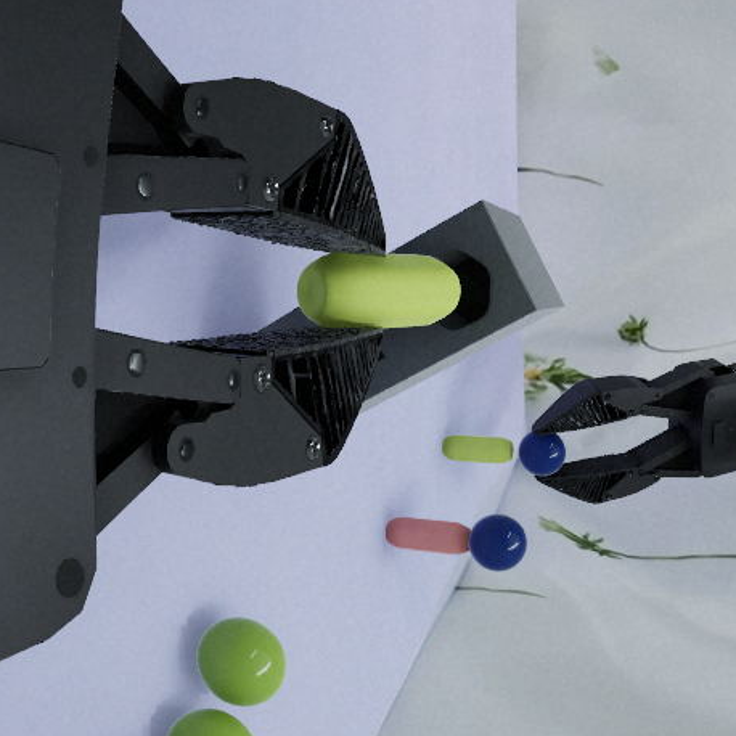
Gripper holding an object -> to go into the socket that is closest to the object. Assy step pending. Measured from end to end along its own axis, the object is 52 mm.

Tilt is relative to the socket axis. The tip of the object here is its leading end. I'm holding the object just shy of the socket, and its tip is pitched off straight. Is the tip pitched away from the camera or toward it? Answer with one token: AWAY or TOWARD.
TOWARD
